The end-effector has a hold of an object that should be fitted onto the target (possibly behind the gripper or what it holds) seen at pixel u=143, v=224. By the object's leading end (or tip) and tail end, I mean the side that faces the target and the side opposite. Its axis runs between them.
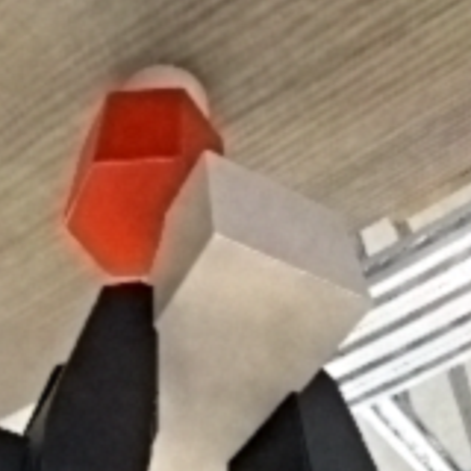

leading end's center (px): (194, 300)
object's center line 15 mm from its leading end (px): (197, 350)
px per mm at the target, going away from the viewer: 3.1
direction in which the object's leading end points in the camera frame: [-0.05, -0.54, 0.84]
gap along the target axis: 39.9 mm
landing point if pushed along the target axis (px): (193, 191)
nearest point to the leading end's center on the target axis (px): (134, 335)
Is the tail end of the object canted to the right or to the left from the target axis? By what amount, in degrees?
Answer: 1° right
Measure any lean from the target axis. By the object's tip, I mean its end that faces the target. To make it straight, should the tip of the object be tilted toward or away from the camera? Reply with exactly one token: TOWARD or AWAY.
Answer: TOWARD
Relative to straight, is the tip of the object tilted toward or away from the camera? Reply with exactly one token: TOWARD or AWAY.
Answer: AWAY
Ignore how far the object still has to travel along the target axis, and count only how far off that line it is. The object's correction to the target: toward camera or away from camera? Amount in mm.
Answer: Away from camera, 11.2 mm.
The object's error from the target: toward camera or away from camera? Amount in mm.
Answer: Toward camera, 11.2 mm.
